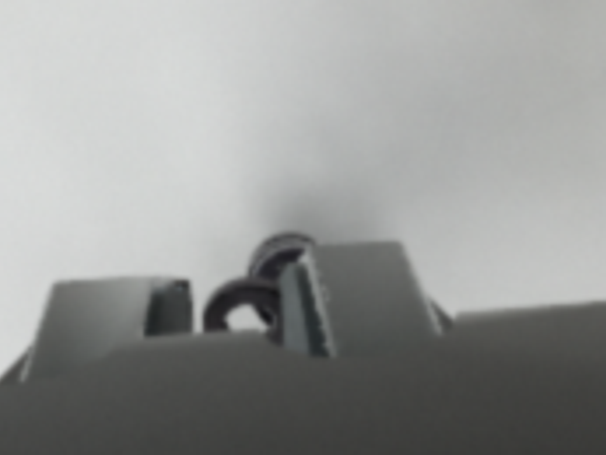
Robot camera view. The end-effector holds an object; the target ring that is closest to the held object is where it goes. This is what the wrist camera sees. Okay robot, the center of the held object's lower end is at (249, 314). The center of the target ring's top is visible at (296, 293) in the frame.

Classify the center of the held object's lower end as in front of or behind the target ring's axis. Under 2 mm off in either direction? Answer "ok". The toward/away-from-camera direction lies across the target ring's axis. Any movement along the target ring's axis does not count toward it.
ok
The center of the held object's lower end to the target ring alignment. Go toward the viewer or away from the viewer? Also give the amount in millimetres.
toward, 0.8 mm
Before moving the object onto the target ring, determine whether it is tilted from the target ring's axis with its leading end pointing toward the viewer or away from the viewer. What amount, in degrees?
Can't tell exactly from this view: somewhere between 26 deg toward and 2 deg away. A closer look or another angle would help.
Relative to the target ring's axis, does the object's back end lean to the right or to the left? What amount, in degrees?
Can't tell exactly from this view: somewhere between 25 deg left and 4 deg right. I'd look again from closer, or from another side.
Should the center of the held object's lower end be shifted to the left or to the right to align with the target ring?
right
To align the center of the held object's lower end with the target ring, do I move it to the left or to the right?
right
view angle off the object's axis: 34 deg
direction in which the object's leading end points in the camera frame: [-0.02, -0.52, 0.85]
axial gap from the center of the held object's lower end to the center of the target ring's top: 3.2 mm
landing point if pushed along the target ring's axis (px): (249, 304)
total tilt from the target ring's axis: 15 deg
